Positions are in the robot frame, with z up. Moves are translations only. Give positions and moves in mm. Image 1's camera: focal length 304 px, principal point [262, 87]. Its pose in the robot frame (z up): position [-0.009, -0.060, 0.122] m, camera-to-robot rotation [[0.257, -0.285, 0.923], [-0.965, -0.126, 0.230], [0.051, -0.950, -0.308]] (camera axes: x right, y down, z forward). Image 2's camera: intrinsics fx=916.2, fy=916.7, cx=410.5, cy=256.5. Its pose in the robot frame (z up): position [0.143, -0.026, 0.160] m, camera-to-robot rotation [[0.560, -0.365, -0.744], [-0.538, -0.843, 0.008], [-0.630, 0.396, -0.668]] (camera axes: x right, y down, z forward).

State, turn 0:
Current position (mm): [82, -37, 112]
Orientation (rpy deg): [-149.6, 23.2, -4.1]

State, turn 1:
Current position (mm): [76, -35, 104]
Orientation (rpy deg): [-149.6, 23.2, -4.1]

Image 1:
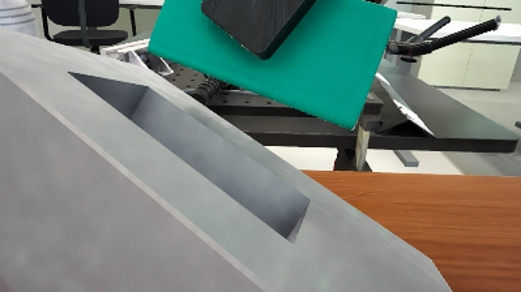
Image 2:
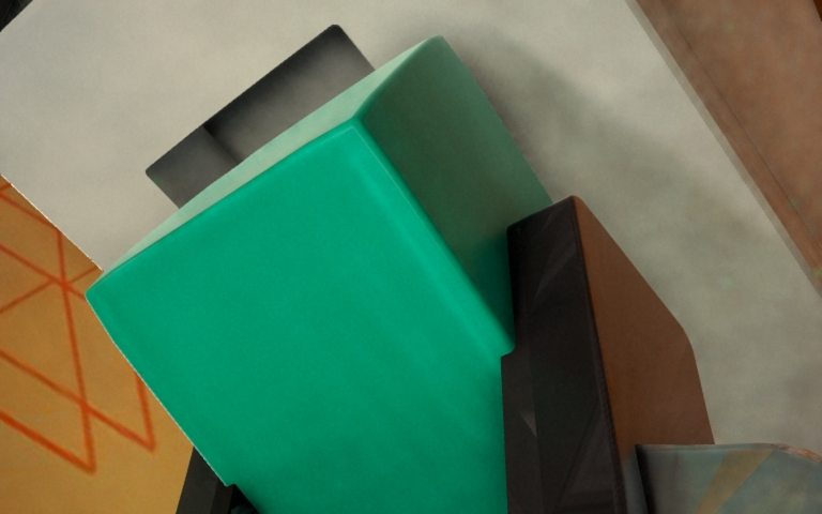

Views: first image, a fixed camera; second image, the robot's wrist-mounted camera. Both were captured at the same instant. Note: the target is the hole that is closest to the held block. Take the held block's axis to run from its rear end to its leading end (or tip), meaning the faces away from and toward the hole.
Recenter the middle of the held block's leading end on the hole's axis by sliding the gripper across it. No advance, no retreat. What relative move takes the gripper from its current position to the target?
[-12, 2, 6]
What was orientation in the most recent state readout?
[-149.6, 23.2, -4.1]
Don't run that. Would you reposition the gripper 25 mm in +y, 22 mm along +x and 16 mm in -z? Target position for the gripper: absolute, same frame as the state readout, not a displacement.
[98, -10, 88]
